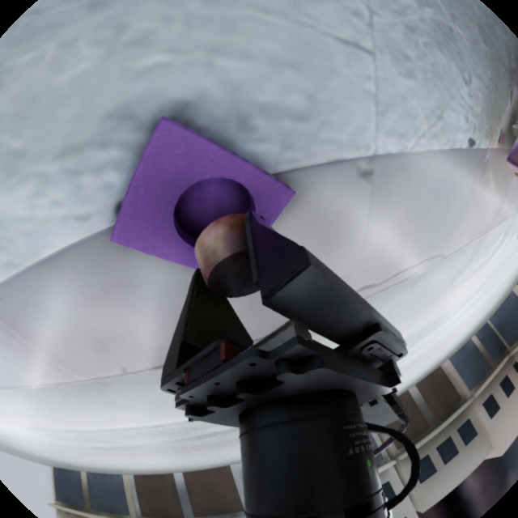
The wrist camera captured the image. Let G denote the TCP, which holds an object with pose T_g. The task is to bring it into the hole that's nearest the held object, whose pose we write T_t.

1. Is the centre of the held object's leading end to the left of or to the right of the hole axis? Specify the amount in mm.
5.9 mm right
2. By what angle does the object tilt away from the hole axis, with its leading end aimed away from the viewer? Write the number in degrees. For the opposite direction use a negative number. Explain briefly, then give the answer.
If it were straight, the object would be seen about 37° from end-on
It's seen about 47° from end-on
Its rear end leans 47 - 37 = 10° away from the viewer, so its leading end points toward the viewer
=> -10
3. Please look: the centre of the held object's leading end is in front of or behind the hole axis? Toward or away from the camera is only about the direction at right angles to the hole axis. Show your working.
Leading end at [233, 243], hole at [215, 216]
Gap along the axis ≈ 9.6 mm
Pushed straight in, it lands at [230, 236]
Its miss has a component of 23.2 px away from the viewer
Scale that way ≈ 1.18 px/mm
Offset = 23.2 / 1.18 = 19.7 mm
=> Behind
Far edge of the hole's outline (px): [226, 248]
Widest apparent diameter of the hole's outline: 84 px
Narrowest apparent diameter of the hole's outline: 73 px
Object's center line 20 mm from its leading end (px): [240, 264]
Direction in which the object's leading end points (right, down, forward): [-0.32, -0.72, 0.61]
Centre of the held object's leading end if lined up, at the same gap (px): [217, 223]
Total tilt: 10 degrees
